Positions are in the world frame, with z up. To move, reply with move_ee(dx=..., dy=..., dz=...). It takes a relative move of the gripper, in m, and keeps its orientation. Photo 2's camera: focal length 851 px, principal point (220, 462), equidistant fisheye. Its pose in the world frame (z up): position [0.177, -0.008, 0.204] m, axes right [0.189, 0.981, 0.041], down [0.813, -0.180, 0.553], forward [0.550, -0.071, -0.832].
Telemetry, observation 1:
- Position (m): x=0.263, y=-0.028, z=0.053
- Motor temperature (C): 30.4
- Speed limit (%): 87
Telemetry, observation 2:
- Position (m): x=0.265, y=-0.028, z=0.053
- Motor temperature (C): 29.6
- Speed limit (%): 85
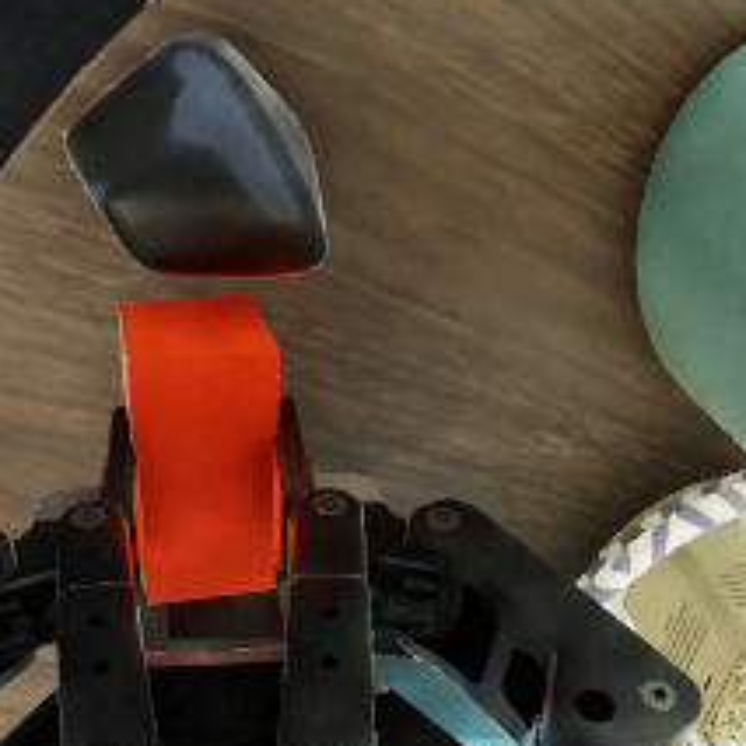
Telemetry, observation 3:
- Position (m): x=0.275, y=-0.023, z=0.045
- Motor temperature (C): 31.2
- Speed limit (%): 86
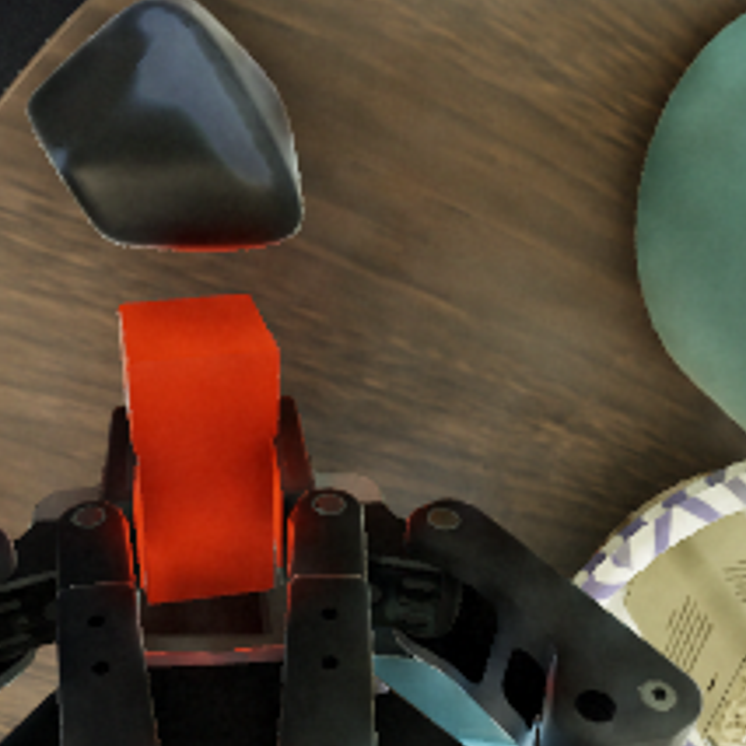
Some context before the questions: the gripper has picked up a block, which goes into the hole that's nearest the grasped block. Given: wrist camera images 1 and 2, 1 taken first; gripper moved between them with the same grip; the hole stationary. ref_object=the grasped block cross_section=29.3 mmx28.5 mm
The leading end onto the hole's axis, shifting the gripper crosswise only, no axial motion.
move_ee(dx=0.000, dy=0.000, dz=0.009)
